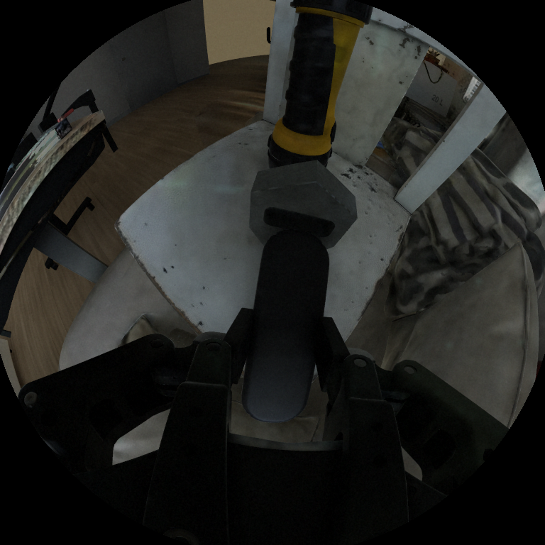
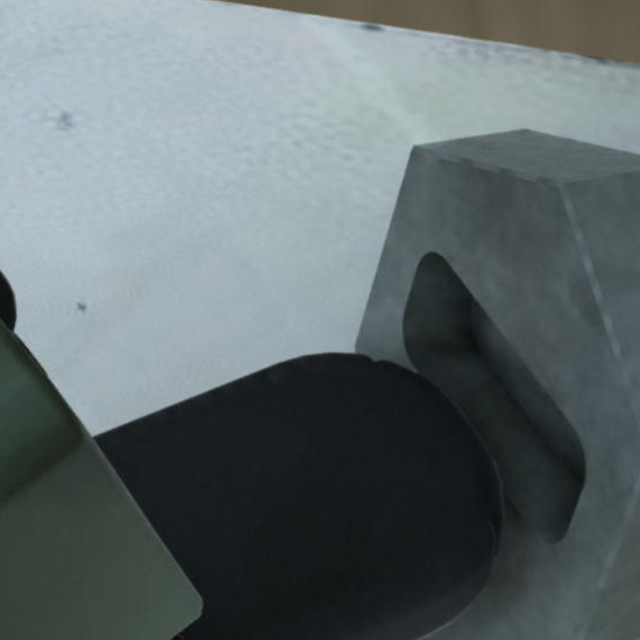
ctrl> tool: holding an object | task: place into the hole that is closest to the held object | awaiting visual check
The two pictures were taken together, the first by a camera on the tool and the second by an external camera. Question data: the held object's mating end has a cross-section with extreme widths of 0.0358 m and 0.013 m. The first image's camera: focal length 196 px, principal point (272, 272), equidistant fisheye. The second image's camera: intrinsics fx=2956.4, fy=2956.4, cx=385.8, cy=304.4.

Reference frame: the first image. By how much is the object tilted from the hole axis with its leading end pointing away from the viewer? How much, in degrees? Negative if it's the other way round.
-13
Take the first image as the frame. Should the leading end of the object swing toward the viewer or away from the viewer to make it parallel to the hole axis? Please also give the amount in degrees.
away, 13 deg
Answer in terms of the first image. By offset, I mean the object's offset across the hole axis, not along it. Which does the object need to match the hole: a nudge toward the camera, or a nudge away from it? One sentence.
It needs a nudge toward the camera.
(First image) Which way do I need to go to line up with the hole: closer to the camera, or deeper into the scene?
Closer to the camera.
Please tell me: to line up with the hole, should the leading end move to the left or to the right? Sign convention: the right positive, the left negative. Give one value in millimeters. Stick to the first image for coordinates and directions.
-1
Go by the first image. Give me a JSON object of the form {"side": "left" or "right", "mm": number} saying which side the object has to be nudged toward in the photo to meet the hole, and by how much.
{"side": "left", "mm": 1}
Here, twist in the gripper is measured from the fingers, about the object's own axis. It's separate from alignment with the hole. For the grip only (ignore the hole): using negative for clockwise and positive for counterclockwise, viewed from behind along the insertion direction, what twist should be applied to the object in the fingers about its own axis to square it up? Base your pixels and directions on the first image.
10°
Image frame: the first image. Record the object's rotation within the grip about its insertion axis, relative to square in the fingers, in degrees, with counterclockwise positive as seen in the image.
-10°
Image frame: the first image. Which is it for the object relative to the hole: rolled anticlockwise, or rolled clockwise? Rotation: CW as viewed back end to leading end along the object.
clockwise
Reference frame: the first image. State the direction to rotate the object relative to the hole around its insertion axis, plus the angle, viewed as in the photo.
counterclockwise, 3°
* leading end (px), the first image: (298, 232)
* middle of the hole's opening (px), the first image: (298, 222)
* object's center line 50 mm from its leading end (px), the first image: (287, 319)
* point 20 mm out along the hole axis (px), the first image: (295, 254)
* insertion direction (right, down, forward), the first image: [0.16, -0.92, 0.36]
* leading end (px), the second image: (470, 445)
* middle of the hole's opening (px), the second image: (490, 395)
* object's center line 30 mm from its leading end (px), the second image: (250, 538)
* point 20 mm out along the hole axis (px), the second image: (345, 424)
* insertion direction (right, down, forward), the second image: [0.86, -0.15, 0.49]
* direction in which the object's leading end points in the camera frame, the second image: [0.86, -0.34, 0.37]
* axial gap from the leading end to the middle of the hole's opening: 2 mm
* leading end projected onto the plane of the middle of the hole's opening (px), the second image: (484, 442)
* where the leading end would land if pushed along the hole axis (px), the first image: (299, 229)
